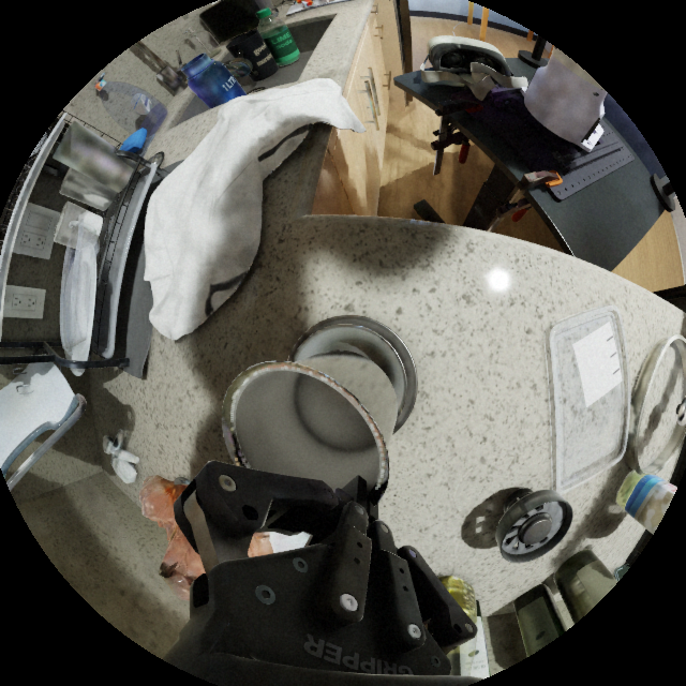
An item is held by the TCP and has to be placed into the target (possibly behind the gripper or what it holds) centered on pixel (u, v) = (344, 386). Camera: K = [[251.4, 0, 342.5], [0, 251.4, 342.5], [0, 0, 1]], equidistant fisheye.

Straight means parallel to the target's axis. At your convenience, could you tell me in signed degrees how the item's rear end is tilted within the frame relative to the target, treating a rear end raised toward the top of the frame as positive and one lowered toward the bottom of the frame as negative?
-8°

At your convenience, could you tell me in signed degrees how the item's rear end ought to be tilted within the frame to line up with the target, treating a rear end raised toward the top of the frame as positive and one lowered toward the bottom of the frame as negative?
+8°

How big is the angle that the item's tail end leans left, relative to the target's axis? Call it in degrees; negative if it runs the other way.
7

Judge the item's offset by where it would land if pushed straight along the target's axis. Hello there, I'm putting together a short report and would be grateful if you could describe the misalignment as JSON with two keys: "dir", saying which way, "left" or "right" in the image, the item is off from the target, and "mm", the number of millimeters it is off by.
{"dir": "right", "mm": 3.8}

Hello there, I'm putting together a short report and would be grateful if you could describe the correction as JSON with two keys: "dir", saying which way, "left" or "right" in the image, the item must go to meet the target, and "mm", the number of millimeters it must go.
{"dir": "left", "mm": 3.8}

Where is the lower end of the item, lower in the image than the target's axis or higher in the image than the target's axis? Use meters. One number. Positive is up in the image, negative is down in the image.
-0.0102

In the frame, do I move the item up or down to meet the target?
up
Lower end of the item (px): (342, 403)
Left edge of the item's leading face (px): (295, 398)
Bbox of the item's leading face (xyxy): [295, 350, 397, 450]
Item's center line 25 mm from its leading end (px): (330, 416)
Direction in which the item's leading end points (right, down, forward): [0.33, -0.14, 0.93]
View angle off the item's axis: 29°

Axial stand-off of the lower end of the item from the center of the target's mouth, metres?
Hard to tell from this far: roughly 0.0100 to 0.0340 m. A closer look would settle it.
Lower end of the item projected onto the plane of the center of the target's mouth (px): (348, 397)
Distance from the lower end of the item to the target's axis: 0.0109 m
